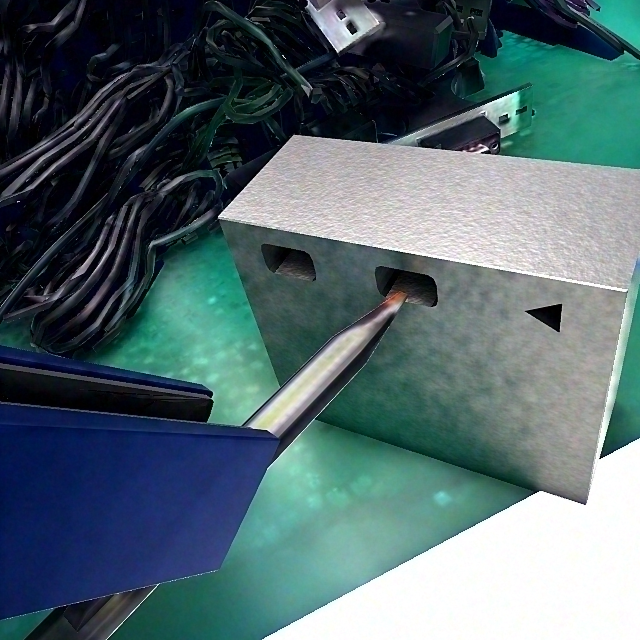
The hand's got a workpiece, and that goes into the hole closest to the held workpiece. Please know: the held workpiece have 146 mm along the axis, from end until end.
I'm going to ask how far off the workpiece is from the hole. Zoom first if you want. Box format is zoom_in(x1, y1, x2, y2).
zoom_in(310, 260, 500, 450)
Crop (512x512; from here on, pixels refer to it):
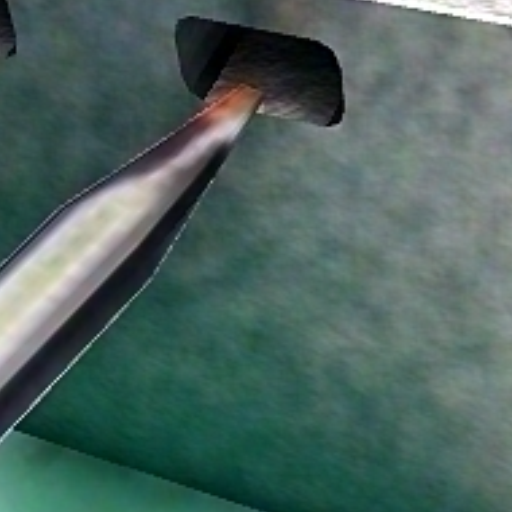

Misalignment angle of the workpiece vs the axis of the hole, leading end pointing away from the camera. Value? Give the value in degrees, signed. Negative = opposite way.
-7

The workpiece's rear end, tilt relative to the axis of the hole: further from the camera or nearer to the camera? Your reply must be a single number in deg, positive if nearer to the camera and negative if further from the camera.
-7

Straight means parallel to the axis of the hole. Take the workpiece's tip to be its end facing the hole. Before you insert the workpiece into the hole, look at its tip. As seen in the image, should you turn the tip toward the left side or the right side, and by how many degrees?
The left side, 12 degrees
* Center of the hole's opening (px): [258, 71]
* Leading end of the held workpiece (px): [253, 91]
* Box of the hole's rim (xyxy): [170, 12, 346, 131]
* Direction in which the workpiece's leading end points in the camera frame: [0.65, -0.63, 0.43]
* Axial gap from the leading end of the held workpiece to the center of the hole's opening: 2 mm
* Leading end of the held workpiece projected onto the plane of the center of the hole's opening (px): [263, 74]
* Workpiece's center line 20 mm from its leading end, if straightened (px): [157, 255]
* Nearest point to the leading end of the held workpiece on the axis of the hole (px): [248, 89]
